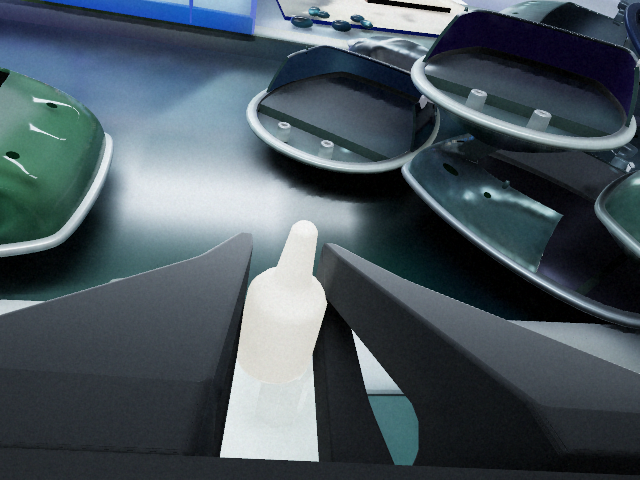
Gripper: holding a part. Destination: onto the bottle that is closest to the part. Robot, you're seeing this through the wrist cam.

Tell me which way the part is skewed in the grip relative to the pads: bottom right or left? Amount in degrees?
1 degree right
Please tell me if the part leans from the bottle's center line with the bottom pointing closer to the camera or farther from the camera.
Closer
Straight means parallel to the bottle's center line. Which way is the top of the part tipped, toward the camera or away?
away
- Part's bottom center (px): (273, 351)
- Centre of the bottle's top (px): (286, 363)
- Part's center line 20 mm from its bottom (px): (287, 288)
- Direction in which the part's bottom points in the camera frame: [-0.19, 0.78, 0.59]
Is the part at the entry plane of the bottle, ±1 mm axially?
No
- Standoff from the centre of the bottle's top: 3.2 mm
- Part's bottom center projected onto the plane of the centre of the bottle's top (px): (271, 360)
